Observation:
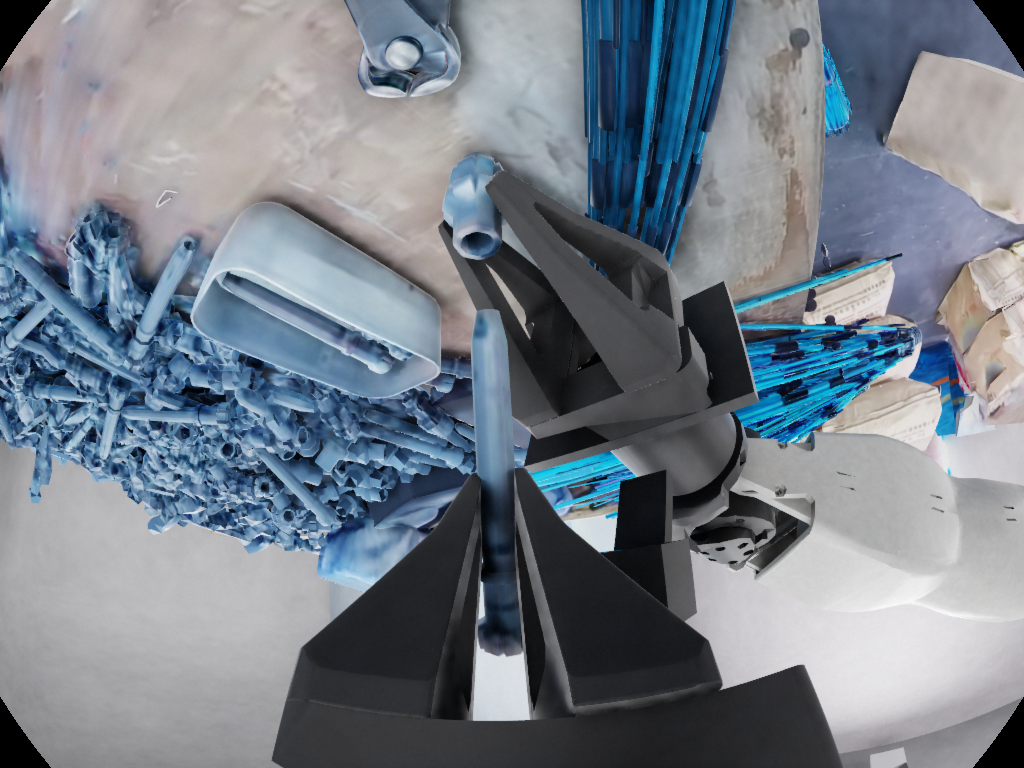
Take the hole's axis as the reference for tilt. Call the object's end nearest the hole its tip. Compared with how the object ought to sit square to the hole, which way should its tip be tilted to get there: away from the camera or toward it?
Away from the camera
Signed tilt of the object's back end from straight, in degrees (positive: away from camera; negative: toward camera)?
+19.7°
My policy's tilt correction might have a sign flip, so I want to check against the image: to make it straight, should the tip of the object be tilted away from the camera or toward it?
The tip should be tilted away from the camera.
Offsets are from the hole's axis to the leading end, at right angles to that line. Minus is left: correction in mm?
-2.3 mm
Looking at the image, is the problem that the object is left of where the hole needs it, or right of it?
It's right of it.
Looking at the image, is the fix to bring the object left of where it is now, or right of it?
The fix is to bring it left.
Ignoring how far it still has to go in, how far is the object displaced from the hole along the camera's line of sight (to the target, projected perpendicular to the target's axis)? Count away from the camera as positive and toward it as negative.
+6.0 mm
